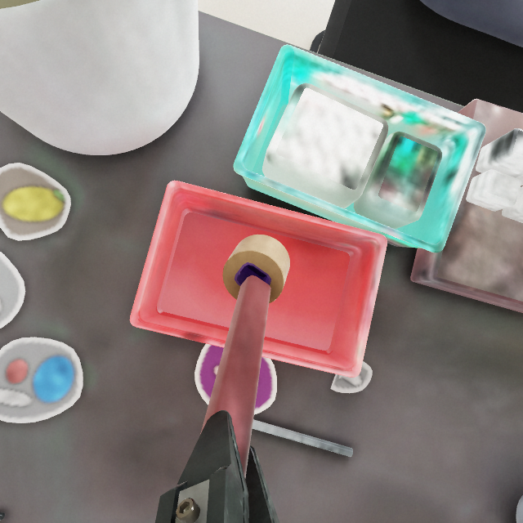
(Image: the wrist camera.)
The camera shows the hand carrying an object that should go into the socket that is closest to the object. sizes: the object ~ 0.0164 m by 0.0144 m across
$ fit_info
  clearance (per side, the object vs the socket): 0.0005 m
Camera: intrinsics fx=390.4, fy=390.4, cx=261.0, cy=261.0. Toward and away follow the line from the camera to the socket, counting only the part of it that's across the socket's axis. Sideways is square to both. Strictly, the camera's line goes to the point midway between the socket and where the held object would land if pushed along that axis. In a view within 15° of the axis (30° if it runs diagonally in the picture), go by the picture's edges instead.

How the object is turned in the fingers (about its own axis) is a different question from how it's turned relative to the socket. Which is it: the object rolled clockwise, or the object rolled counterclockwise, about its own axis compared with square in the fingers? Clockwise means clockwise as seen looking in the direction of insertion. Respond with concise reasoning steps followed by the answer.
Across its leading end, its midline runs from [244, 281] to [266, 295]
Square in the fingers, that would run from [249, 277] to [261, 299]
So it's rolled about 28° counterclockwise
So: counterclockwise

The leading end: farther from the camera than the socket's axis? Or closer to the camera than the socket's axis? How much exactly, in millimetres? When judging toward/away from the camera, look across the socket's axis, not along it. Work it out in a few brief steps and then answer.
Leading end at [255, 288], socket at [252, 279]
Gap along the axis ≈ 2.8 mm
Pushed straight in, it lands at [256, 286]
Its miss has a component of 4.7 px farther from the camera
Scale that way ≈ 1.42 px/mm
Offset = 4.7 / 1.42 = 3.3 mm
So: 3.3 mm farther

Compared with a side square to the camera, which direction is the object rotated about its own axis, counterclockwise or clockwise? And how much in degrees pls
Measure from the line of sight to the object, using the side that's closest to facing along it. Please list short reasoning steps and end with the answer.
Across its leading end, its midline runs from [244, 281] to [266, 295]
Square to the camera, that would run from [241, 285] to [268, 291]
So it's rolled about 25° clockwise
So: 25° clockwise

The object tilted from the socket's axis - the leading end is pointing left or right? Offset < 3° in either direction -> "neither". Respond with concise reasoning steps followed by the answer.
Leading end at [255, 288]
50 mm back along its center line: [244, 341]
If it were straight, that would be at [233, 338]
The difference has a component of 11.8 px right
At about 2.06 px/mm, that's 11.8 / 2.06 = 5.7 mm
Its back end leans asin(5.7 / 50) = 7° that way, so its leading end points left
So: left

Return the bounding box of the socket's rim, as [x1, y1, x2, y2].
[236, 265, 268, 293]

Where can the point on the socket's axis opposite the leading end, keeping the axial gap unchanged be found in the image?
[251, 281]
